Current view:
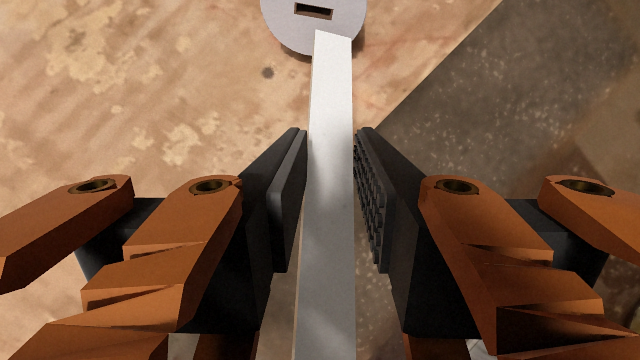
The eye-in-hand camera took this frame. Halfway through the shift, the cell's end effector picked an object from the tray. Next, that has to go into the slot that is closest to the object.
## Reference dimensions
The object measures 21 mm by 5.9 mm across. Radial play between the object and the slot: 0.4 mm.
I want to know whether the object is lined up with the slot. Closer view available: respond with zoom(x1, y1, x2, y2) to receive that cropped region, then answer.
zoom(220, 0, 400, 180)
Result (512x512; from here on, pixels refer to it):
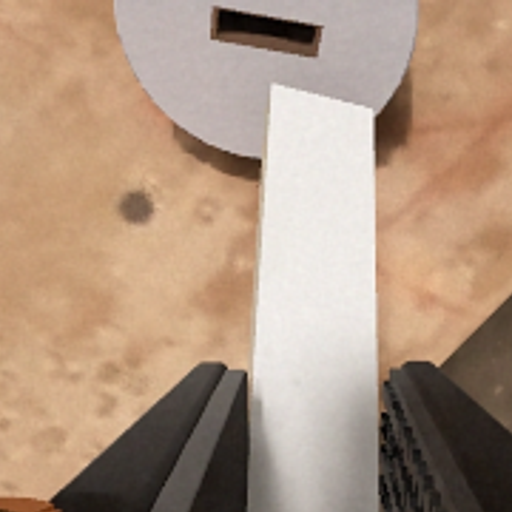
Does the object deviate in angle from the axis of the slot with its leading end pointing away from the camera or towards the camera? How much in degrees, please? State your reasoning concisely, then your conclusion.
Leading end at (318, 109)
50 mm back along its center line: (313, 308)
If it were straight, that would be at (311, 304)
The difference has a component of 3.4 px away from the camera
At about 3.84 px/mm, that's 3.4 / 3.84 = 0.9 mm
Its back end leans asin(0.9 / 50) = 1° that way, so its leading end points towards the camera
So: Towards, 1 deg
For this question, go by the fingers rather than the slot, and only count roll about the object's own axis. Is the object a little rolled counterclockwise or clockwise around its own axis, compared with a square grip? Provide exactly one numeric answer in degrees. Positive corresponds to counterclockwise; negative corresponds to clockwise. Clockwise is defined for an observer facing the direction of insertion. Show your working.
Across its leading end, its midline runs from (268, 96) to (368, 121)
Square in the fingers, that would run from (267, 109) to (371, 109)
So it's rolled about 16° clockwise
So: -16
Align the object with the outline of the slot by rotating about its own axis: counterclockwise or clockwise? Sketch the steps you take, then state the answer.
Across its leading end, its midline runs from (268, 96) to (368, 121)
Matched to the slot, that would run from (267, 100) to (369, 117)
So it's rolled about 5° clockwise
So: Counterclockwise
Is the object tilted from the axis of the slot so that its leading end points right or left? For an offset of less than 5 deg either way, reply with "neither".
neither
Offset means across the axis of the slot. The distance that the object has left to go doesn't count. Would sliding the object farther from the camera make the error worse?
No
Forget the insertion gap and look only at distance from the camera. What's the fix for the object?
Move it away from the camera.
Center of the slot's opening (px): (266, 32)
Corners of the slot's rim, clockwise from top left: (217, 8), (317, 26), (311, 56), (215, 39)
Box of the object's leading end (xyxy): [265, 83, 373, 133]
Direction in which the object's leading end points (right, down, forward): [0.04, -0.92, 0.40]
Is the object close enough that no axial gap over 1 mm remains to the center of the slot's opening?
No
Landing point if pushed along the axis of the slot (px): (322, 25)
